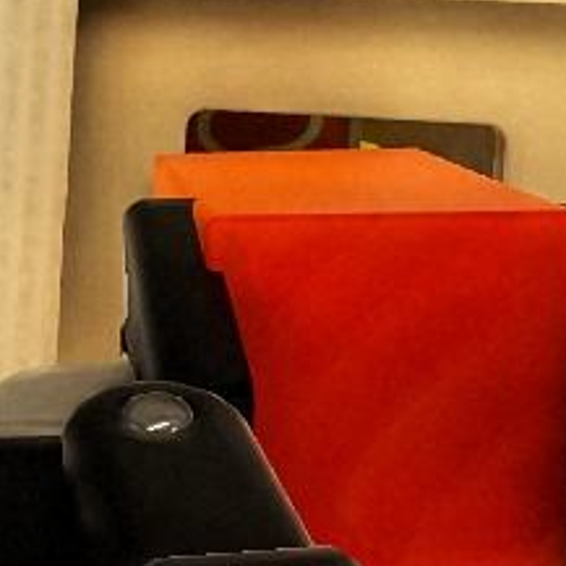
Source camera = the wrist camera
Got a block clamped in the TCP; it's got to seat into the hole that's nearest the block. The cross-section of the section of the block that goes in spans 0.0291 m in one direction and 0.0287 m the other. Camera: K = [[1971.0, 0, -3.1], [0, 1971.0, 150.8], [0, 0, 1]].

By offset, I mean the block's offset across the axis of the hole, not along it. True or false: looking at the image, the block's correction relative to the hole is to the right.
True
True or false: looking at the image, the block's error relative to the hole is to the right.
False
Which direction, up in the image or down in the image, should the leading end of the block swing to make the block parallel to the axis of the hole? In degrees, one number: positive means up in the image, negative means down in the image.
+4.9
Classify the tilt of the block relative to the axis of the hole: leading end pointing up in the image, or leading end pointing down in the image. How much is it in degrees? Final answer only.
4.9 degrees down
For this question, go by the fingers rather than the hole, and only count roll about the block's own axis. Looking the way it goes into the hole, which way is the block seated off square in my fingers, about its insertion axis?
Counterclockwise
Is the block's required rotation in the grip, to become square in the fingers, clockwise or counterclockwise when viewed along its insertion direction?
Clockwise
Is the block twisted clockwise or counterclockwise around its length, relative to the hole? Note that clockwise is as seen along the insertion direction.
counterclockwise
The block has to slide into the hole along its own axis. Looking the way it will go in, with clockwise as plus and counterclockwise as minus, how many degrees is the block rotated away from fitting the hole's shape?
-5.0°
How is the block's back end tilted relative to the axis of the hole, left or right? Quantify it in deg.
0.3 degrees left
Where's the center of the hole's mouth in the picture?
(334, 273)
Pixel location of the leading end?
(289, 284)
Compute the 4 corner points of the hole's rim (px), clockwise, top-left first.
(187, 107), (507, 124), (478, 434), (166, 418)
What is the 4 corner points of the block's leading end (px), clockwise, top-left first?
(151, 153), (422, 145), (427, 414), (159, 422)
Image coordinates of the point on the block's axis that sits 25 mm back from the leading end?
(325, 323)
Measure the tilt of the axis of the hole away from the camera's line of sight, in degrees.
15.8
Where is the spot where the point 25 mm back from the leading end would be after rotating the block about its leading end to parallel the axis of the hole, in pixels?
(326, 345)
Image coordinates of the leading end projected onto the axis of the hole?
(344, 286)
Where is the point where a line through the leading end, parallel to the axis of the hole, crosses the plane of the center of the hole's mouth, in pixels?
(281, 271)
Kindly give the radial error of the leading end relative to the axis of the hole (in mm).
5.8
